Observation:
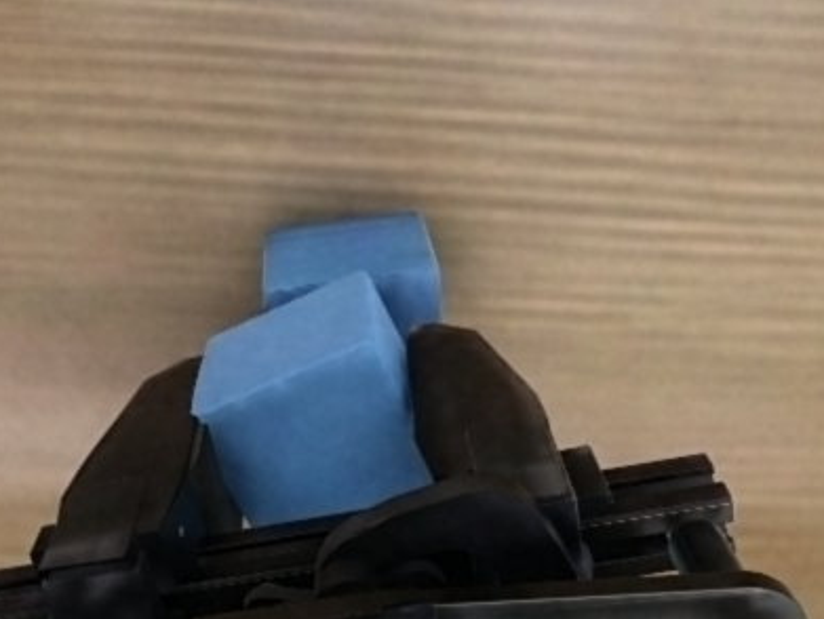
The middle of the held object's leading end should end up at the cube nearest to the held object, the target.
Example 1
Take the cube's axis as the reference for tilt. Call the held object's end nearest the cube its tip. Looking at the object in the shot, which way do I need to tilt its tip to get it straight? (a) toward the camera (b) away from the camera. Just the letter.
a
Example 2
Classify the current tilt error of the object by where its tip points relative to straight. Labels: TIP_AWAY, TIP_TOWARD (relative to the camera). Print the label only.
TIP_AWAY
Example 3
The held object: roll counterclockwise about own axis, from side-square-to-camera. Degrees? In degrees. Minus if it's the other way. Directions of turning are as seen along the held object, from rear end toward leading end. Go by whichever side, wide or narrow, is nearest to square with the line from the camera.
29
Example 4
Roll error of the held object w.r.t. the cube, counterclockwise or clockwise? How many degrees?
Counterclockwise, 21 deg
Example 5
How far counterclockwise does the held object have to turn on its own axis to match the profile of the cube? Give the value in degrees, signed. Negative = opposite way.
-21
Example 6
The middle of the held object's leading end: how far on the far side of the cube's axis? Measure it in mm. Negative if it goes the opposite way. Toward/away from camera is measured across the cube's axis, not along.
1
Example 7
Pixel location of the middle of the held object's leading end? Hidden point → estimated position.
x=322, y=374
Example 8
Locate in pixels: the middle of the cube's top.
x=358, y=356
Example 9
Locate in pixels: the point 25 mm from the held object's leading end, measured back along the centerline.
x=319, y=452
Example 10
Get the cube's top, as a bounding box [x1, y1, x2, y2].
[261, 268, 449, 438]
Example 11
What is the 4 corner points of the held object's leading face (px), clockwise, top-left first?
x=203, y=339, x=364, y=266, x=438, y=407, x=283, y=473
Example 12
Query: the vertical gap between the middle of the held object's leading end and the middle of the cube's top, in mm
3 mm
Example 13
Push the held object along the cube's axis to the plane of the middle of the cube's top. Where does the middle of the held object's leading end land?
x=321, y=364
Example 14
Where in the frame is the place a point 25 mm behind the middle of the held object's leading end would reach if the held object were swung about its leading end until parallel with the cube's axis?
x=331, y=458
